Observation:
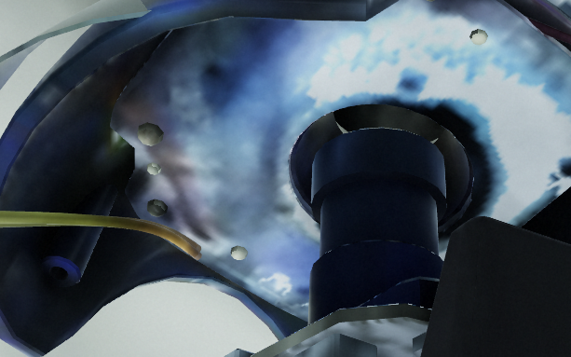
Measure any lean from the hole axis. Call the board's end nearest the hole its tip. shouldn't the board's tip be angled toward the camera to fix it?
no
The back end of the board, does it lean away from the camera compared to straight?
Yes
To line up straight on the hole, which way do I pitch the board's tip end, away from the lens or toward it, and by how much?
Away from the lens, 15°
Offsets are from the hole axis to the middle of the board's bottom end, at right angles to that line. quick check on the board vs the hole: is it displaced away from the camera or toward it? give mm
toward the camera, 5.6 mm
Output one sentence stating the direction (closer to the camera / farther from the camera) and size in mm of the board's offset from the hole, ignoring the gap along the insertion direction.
The board is 5.6 mm closer to the camera.
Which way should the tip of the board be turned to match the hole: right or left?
Right
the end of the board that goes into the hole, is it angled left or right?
left
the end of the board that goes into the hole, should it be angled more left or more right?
right
